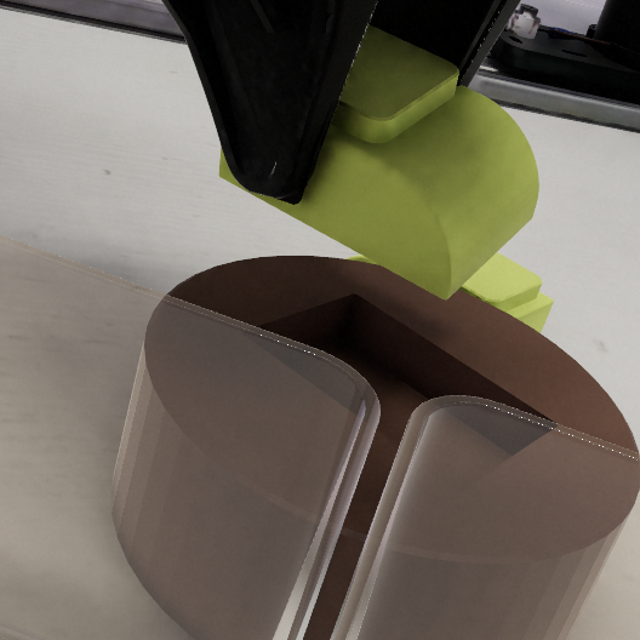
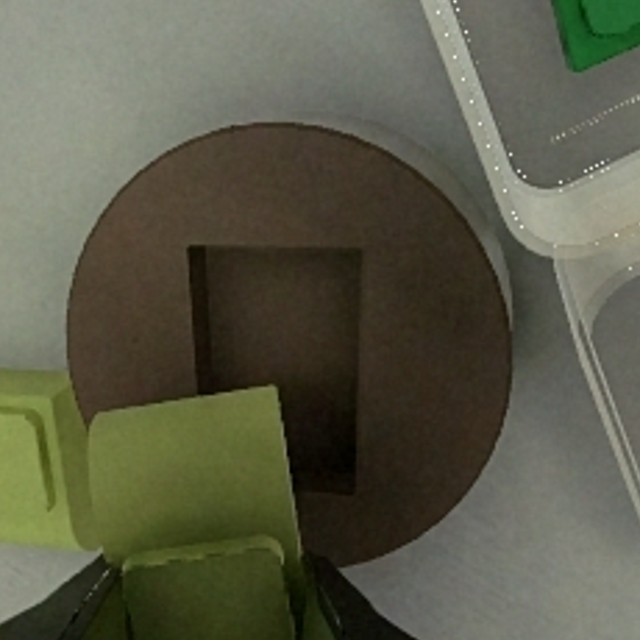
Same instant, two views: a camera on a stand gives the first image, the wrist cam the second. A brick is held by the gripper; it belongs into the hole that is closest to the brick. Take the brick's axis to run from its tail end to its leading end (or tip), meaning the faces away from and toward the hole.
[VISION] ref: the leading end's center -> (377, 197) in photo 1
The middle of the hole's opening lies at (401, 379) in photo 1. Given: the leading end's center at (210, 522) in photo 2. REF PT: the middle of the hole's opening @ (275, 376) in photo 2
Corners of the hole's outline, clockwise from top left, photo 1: (239, 332), (355, 293), (559, 425), (460, 489)
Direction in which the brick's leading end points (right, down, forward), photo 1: [-0.17, 0.77, 0.62]
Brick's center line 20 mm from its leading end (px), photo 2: (204, 574)
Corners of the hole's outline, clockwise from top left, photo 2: (186, 245), (362, 247), (354, 495), (203, 483)
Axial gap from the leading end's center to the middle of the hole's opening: 24.8 mm
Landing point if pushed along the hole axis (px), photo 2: (244, 468)
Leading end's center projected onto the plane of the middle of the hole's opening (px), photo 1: (341, 314)

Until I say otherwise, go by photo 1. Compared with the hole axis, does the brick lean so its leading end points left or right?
Right

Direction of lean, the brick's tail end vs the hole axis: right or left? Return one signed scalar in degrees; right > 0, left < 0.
-5

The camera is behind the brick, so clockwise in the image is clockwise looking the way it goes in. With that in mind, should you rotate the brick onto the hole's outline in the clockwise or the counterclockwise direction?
Rotate it in the clockwise direction.

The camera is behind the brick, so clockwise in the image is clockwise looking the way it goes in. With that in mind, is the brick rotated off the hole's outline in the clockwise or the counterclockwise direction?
It's rotated off in the counterclockwise direction.

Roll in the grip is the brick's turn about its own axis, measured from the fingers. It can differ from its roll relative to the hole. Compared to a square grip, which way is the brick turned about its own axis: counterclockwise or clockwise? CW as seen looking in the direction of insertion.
Counterclockwise

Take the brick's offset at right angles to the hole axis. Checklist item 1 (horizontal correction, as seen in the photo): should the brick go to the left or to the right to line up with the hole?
Right

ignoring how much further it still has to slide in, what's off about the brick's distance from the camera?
it's too far

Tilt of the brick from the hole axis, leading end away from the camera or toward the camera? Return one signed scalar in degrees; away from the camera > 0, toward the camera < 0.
14

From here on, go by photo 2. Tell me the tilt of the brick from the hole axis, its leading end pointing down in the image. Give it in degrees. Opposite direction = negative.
3

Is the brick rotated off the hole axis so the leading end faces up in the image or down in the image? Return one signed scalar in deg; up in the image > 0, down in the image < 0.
-3
